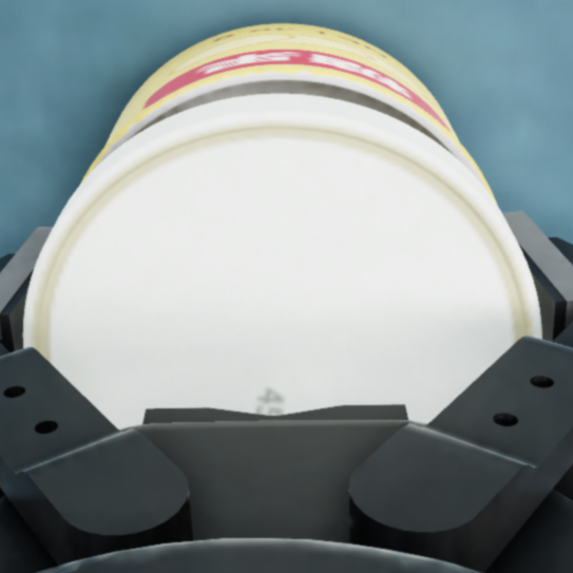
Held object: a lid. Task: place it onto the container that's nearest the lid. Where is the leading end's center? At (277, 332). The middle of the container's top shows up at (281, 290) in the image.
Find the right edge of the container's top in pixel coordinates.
(511, 290)
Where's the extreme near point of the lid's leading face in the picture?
(276, 93)
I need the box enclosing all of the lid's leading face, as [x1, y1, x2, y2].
[35, 93, 527, 529]
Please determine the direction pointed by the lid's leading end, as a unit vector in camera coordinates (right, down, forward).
[0.07, -0.40, 0.91]
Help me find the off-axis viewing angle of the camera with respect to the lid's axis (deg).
28°
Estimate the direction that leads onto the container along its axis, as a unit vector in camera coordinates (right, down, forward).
[0.07, -0.40, 0.91]
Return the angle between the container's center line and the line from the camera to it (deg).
26°
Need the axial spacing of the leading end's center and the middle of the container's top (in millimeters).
8.2 mm
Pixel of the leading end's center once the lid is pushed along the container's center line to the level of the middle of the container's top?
(277, 307)
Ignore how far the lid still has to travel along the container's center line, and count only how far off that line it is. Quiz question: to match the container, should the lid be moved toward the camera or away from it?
Toward it
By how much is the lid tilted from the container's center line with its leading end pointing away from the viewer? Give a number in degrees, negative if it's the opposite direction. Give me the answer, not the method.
0
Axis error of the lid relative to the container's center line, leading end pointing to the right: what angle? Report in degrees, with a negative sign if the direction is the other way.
0
